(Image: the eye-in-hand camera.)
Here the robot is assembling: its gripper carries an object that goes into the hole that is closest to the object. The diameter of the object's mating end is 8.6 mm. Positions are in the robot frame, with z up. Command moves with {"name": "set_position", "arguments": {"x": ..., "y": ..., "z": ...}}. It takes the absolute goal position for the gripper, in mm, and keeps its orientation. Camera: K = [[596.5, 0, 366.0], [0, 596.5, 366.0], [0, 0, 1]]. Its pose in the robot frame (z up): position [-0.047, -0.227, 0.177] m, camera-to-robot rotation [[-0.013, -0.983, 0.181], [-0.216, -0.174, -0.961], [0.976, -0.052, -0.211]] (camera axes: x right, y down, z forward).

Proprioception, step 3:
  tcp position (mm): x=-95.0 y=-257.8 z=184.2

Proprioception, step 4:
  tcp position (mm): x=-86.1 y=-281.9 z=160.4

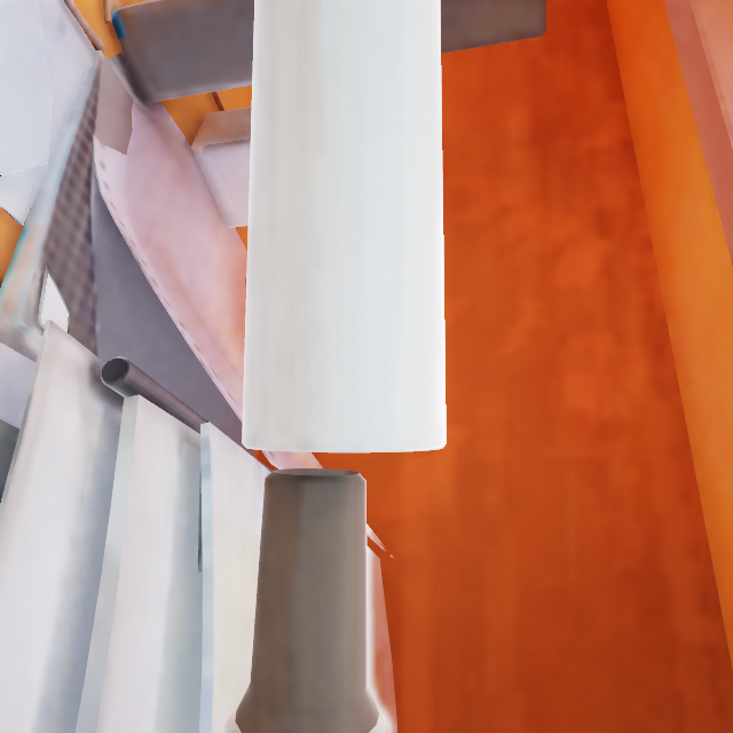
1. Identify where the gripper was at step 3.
x=-95.0 y=-257.8 z=184.2
